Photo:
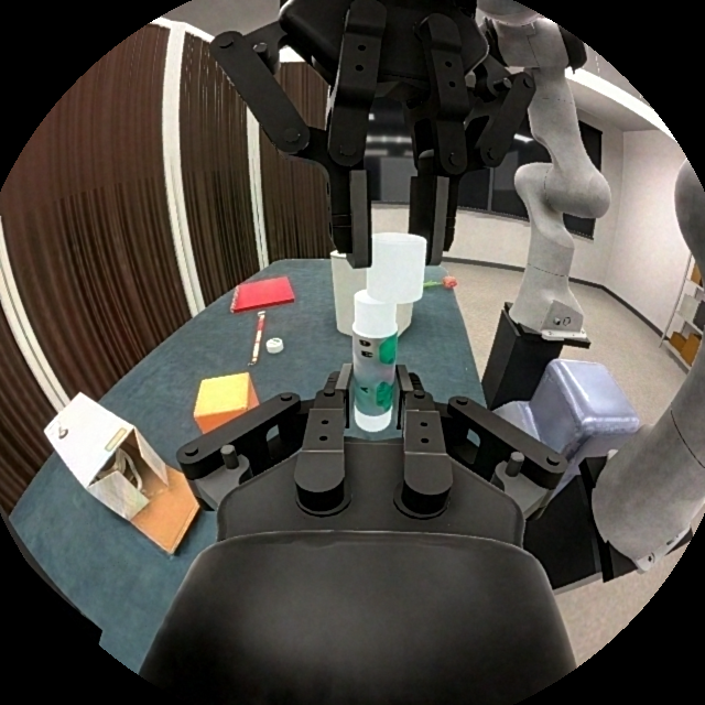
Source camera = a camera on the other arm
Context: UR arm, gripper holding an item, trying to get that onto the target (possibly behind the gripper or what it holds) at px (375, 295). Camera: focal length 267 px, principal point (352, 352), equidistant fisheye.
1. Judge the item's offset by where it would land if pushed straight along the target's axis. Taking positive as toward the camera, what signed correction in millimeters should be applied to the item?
-12.5 mm
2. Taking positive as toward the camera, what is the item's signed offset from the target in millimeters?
+12.5 mm
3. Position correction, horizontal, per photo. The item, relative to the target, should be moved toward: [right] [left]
Left
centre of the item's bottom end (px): (394, 292)
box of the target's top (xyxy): [354, 288, 396, 304]
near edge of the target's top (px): (374, 304)
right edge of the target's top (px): (397, 296)
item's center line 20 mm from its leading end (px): (396, 246)
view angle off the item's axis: 69 degrees
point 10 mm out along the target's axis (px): (375, 275)
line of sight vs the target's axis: 68 degrees
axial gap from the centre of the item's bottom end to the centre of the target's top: 6.7 mm
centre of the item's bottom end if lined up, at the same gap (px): (375, 282)
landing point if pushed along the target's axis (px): (393, 307)
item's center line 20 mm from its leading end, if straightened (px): (396, 246)
